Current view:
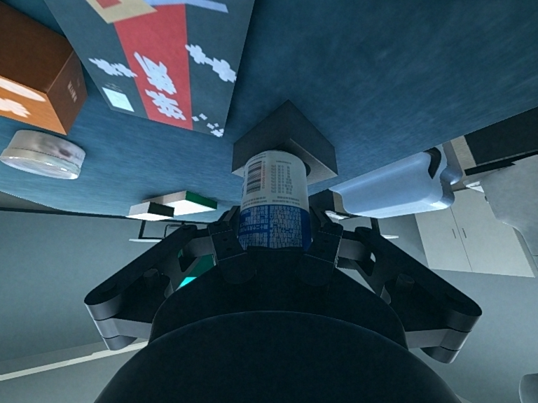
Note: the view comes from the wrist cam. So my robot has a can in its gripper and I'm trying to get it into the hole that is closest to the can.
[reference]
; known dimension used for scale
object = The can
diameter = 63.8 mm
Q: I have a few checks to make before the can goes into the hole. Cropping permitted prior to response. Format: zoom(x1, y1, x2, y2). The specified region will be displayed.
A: zoom(160, 70, 400, 310)
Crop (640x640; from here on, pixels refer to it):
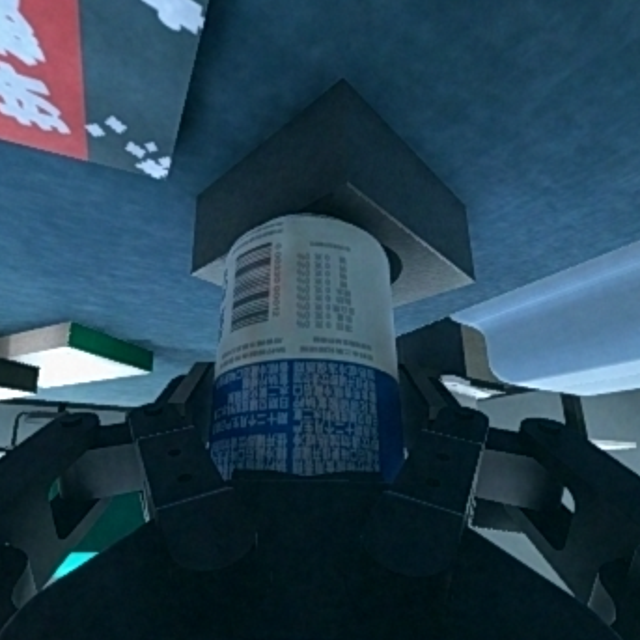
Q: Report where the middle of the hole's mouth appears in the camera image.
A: (329,274)
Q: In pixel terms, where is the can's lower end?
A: (306,253)
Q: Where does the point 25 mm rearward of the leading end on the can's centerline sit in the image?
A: (306,308)
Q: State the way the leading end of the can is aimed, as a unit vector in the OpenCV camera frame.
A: [0.02, -0.93, 0.38]
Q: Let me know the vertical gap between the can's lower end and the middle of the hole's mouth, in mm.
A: 5.1 mm
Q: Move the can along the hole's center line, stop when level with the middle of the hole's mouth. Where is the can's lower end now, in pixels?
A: (306,242)
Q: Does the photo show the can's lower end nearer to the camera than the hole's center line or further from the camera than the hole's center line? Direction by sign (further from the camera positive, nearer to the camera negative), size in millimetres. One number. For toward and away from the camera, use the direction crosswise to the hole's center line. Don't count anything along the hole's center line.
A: -29.6
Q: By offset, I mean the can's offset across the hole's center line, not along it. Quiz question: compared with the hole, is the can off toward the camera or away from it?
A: Toward it
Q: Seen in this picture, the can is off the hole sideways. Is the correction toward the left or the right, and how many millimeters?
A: Toward the right, 9.9 mm
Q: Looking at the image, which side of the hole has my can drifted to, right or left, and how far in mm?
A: Left, 9.9 mm
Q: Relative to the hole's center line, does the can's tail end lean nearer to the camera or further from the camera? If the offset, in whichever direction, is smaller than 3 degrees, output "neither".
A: nearer
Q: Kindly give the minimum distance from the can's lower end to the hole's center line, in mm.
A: 31.2 mm
